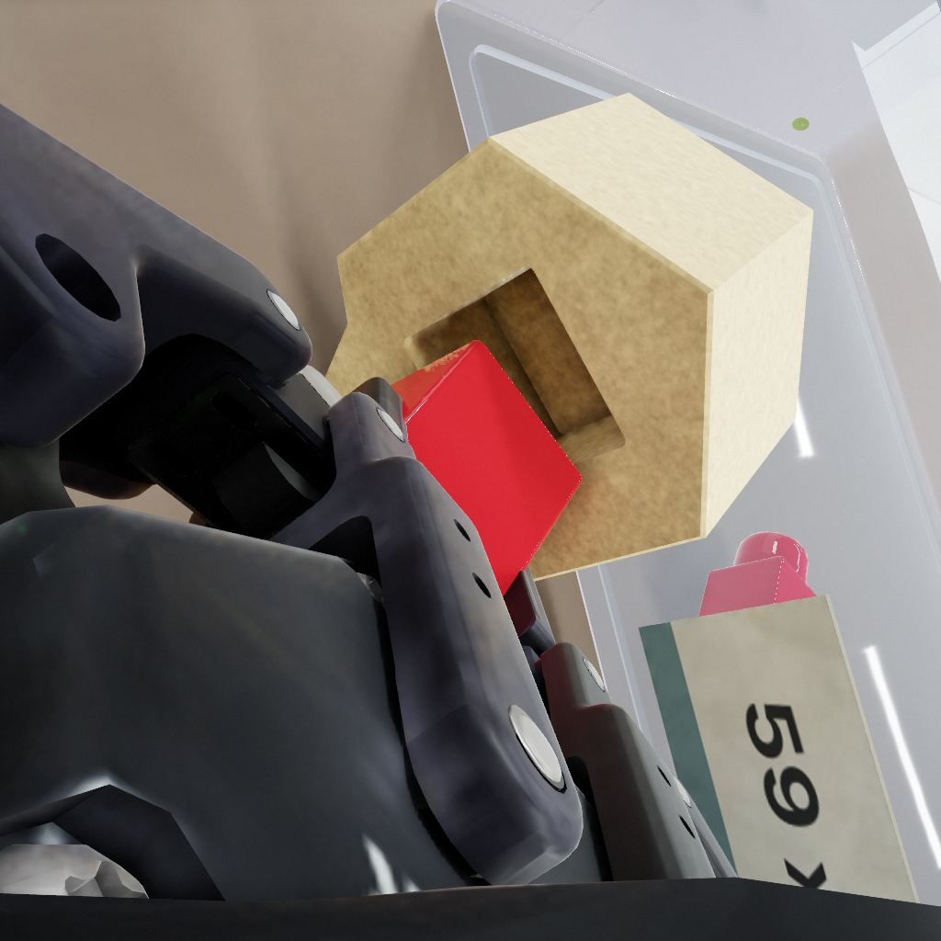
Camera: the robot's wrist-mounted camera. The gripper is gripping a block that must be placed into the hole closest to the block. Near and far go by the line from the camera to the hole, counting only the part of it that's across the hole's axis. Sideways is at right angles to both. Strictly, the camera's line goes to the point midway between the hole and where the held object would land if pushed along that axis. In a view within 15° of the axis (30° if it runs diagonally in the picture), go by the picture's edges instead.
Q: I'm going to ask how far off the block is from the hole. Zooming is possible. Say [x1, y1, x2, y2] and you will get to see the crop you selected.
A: [250, 100, 770, 620]
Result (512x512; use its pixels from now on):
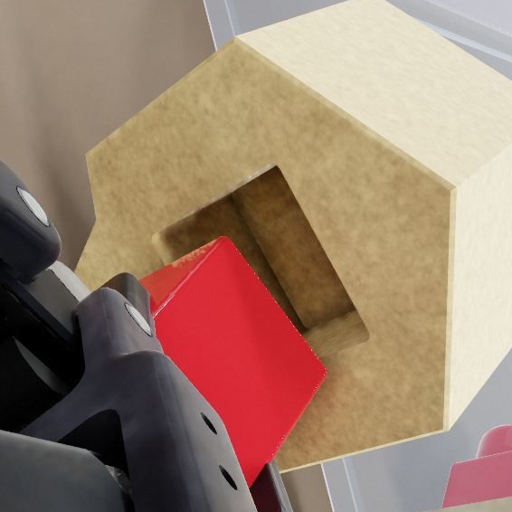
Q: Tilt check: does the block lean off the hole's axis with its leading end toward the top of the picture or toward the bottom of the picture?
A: up
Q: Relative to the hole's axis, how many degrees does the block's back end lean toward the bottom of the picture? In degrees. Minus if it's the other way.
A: 10.9
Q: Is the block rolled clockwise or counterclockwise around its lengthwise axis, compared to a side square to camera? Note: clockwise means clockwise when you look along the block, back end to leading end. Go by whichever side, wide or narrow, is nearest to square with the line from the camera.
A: clockwise
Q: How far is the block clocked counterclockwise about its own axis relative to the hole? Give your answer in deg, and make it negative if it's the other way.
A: -0.4
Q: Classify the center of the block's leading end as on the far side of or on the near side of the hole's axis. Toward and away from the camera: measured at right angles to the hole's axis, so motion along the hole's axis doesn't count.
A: far side
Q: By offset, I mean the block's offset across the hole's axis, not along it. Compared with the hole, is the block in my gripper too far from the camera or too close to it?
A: It's too far from the camera.
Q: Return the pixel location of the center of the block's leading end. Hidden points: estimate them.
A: (221, 329)
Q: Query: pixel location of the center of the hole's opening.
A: (254, 285)
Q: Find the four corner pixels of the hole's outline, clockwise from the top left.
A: (149, 237), (275, 160), (372, 338), (236, 389)
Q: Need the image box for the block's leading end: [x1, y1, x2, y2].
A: [120, 232, 331, 409]
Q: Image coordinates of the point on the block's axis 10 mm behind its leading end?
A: (194, 362)
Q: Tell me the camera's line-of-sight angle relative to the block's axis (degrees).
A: 48.8
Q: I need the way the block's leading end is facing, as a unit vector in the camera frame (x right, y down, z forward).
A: [0.48, -0.61, 0.63]
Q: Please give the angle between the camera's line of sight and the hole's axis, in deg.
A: 40.3
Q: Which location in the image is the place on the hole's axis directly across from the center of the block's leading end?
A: (231, 301)
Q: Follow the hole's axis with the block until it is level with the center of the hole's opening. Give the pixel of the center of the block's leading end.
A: (243, 313)
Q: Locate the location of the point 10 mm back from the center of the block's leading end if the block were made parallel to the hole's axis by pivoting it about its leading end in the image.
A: (189, 352)
